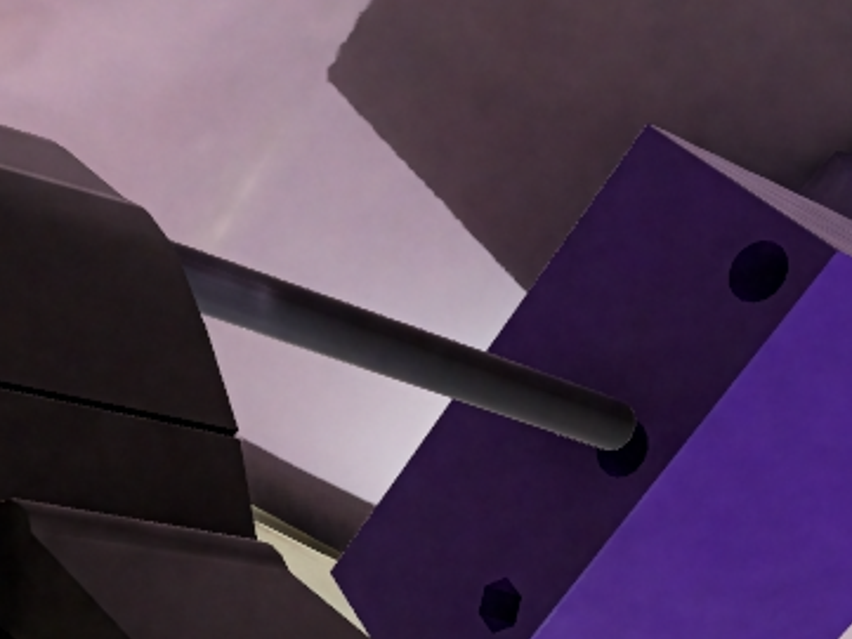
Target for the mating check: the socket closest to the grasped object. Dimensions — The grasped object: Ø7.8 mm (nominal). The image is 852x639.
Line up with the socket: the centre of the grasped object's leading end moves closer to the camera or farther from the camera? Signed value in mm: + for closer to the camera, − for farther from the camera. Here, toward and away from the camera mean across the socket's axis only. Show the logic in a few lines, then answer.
Leading end at [616, 426], socket at [621, 447]
Gap along the axis ≈ 5.8 mm
Pushed straight in, it lands at [644, 436]
Its miss has a component of 17.0 px closer to the camera
Scale that way ≈ 5.34 px/mm
Offset = 17.0 / 5.34 = 3.2 mm
Answer: -3.2

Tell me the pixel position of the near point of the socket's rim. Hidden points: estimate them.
[646, 456]

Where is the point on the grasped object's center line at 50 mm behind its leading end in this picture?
[357, 336]

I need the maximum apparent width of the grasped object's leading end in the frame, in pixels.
53 px

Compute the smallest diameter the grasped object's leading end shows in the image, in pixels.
42 px

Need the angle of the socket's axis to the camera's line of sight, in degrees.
43 degrees
